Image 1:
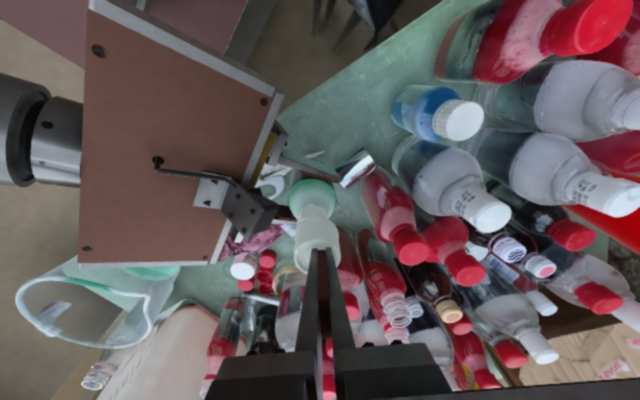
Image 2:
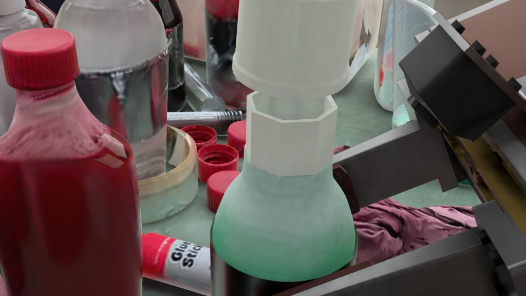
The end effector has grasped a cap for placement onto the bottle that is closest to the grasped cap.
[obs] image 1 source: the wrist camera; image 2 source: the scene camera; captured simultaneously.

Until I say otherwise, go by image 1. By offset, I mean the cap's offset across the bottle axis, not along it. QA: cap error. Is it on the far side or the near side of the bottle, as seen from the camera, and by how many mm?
Near side, 1.5 mm
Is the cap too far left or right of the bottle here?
right
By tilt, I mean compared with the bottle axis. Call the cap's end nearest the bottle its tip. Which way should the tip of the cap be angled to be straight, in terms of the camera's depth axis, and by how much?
Toward the camera, 3°
